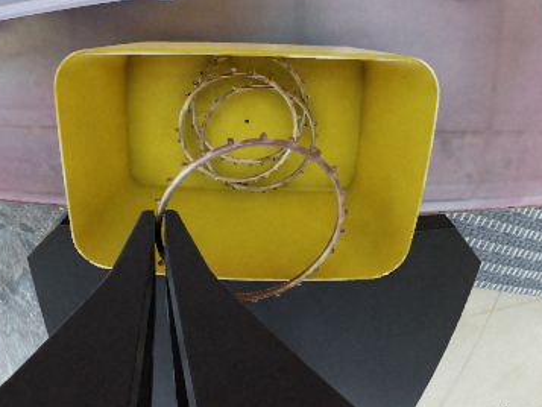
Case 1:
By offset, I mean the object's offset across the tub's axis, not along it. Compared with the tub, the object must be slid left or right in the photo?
Left

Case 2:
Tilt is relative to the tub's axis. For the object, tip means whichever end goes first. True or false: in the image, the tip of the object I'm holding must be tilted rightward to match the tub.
True

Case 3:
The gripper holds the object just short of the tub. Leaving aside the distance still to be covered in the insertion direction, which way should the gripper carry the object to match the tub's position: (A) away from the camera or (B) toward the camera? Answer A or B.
B

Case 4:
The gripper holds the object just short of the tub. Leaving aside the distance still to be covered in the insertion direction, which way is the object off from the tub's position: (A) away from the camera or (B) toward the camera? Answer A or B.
A

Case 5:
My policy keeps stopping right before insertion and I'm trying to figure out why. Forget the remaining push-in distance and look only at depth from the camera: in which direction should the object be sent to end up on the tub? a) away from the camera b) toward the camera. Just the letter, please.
b

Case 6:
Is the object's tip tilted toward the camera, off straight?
Yes.

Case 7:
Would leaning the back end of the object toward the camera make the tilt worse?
No

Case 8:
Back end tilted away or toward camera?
away
